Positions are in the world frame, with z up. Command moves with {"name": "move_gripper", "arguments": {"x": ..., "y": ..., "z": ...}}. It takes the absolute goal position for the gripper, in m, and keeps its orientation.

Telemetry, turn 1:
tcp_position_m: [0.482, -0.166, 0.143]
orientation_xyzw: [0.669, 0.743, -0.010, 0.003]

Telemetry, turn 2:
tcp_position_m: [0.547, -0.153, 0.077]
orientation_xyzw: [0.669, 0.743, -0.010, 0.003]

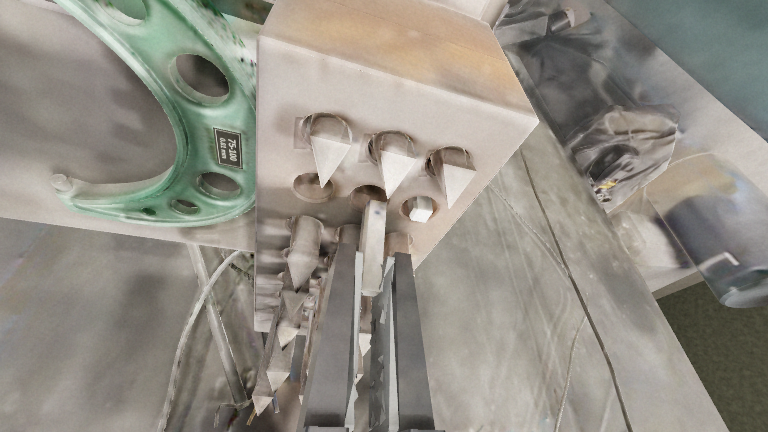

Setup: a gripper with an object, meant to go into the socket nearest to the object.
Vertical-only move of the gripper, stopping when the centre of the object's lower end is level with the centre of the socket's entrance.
{"name": "move_gripper", "arguments": {"x": 0.547, "y": -0.153, "z": 0.075}}
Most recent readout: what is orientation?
[0.669, 0.743, -0.010, 0.003]
